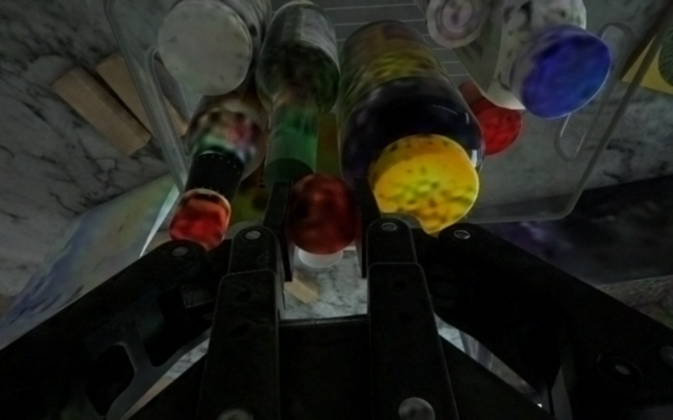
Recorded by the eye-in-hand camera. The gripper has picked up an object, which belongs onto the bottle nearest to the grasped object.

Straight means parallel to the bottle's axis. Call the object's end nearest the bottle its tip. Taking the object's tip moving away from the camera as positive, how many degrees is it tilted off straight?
5°
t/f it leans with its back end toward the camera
true
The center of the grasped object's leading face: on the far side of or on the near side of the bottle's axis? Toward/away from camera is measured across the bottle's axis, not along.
far side
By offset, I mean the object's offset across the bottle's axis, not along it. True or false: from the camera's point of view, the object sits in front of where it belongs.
False
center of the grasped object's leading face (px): x=321, y=200
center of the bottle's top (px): x=289, y=180
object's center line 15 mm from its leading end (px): x=322, y=224
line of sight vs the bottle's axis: 38 deg
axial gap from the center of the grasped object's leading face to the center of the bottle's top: 10 mm
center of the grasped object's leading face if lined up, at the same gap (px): x=287, y=195
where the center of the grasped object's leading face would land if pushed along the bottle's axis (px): x=321, y=184
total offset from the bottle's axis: 13 mm
